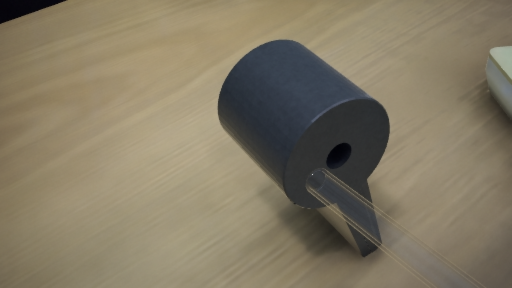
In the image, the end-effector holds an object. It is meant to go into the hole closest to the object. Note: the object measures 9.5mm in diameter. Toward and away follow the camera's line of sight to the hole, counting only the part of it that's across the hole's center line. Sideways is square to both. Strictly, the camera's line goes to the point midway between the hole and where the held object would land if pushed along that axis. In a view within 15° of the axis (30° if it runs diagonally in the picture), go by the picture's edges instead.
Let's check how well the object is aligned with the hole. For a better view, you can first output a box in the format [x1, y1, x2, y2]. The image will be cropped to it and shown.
[240, 110, 410, 280]
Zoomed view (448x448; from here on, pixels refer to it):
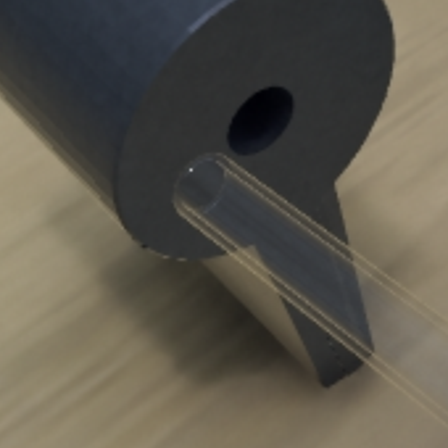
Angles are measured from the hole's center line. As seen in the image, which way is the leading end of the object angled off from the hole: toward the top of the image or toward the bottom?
bottom
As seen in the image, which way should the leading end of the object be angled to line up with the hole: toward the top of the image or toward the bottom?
top
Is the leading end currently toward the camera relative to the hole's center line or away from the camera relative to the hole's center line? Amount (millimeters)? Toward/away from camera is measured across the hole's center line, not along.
Toward, 3.3 mm
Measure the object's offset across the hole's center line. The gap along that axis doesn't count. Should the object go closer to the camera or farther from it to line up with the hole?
Farther
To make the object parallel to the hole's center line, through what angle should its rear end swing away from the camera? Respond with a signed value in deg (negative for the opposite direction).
3
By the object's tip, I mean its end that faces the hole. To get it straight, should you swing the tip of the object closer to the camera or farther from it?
closer
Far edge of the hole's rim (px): (278, 138)
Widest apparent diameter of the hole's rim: 82 px
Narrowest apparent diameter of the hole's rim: 49 px
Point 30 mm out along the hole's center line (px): (410, 255)
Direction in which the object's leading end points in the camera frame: [-0.55, -0.43, 0.72]
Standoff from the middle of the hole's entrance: 2.4 mm
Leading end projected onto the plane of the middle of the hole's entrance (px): (190, 173)
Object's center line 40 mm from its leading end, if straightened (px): (402, 380)
